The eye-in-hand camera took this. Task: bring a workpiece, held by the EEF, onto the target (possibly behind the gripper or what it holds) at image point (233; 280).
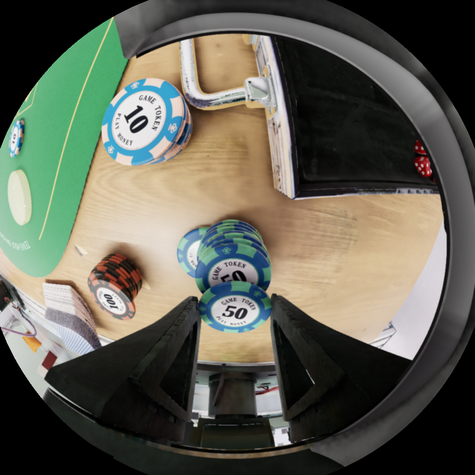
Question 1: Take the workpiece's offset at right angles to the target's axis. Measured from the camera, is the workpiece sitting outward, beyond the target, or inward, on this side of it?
Outward
